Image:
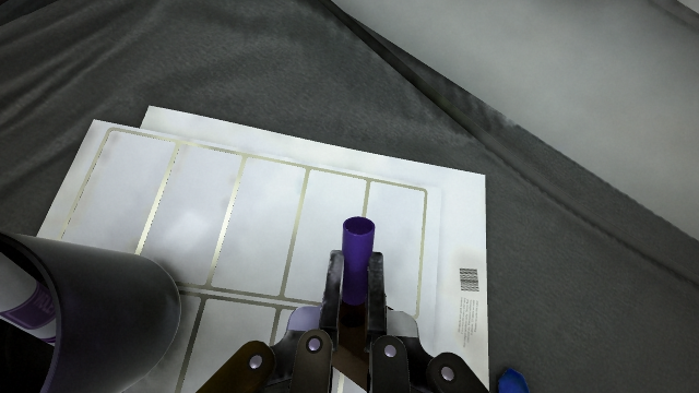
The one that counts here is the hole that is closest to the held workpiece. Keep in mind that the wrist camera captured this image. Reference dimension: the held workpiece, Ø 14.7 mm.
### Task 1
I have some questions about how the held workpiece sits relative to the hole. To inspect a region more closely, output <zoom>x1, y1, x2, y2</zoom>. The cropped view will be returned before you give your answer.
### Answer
<zoom>270, 190, 420, 340</zoom>
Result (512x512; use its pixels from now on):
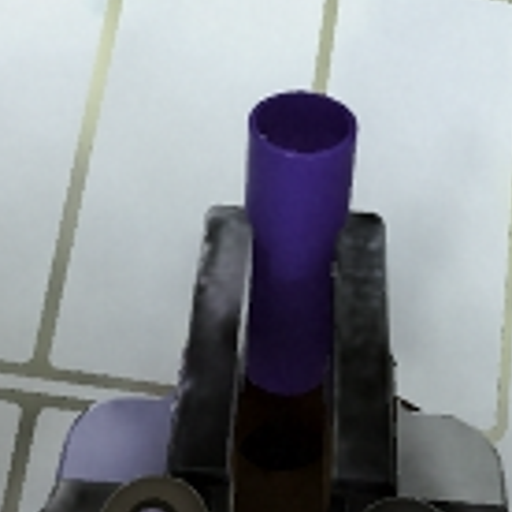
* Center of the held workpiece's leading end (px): (285, 355)
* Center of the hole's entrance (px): (281, 418)
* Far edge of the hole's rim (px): (280, 371)
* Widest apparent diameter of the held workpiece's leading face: 96 px
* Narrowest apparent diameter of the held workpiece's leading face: 77 px
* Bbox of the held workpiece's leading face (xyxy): [237, 317, 333, 395]
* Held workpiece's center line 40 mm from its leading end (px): (301, 146)
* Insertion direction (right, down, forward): [0.03, 0.81, 0.59]
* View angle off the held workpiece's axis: 40°
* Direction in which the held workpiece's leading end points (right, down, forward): [-0.04, 0.86, 0.51]
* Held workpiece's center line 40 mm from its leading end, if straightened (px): (279, 166)
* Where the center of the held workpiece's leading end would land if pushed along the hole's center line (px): (286, 370)
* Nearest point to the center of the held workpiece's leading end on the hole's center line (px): (281, 404)
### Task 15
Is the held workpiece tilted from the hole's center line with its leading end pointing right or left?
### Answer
Left
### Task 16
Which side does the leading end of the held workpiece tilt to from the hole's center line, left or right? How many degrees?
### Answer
Left, 4°
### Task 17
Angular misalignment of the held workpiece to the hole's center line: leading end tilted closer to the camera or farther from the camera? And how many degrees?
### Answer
Closer, 6°
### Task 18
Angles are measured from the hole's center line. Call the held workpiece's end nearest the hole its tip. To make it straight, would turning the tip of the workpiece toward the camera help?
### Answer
No
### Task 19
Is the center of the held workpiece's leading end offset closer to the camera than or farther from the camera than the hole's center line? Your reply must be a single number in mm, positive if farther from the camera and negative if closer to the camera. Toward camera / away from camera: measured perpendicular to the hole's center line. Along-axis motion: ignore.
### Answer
+8
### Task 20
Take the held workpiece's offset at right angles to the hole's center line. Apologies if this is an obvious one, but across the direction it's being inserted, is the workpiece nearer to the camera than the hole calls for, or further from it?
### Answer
further
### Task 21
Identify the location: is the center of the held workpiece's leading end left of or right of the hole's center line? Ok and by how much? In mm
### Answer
Right, 1 mm
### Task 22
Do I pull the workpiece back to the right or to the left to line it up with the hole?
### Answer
left
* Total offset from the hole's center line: 8 mm
